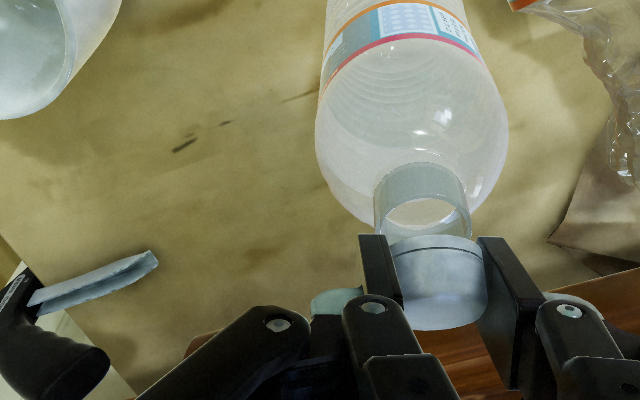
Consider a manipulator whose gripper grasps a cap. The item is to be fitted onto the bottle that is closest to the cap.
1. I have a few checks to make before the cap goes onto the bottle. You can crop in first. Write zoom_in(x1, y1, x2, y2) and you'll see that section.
zoom_in(370, 130, 590, 350)
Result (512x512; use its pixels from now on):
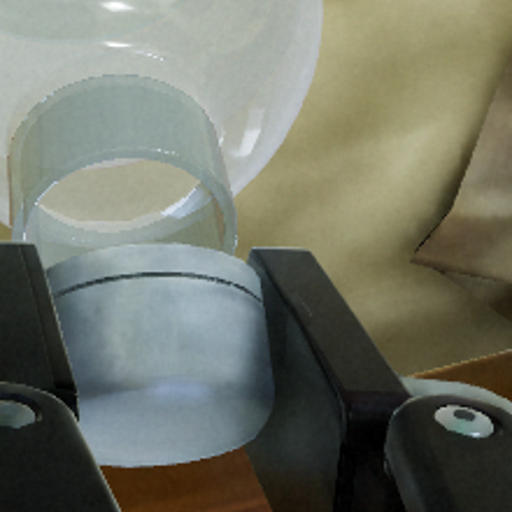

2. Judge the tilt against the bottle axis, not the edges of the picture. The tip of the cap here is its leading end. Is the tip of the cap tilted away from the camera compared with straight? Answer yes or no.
no

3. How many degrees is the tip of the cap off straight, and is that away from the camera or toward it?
25°, toward the camera

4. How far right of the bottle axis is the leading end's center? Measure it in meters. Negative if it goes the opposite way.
0.0005

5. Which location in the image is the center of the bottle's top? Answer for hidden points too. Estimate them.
(124, 240)

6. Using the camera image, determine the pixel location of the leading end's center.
(137, 296)

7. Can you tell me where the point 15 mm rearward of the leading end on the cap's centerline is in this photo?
(151, 426)

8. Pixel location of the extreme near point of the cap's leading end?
(127, 241)

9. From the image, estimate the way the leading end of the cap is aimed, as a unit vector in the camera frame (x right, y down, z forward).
[-0.01, -0.86, 0.51]

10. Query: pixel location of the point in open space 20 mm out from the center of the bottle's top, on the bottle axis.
(141, 357)

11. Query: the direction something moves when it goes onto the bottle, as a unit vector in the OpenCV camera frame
[0.04, -0.57, 0.82]

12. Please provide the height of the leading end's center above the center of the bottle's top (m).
0.0102 m

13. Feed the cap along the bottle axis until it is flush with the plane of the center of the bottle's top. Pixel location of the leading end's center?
(129, 240)
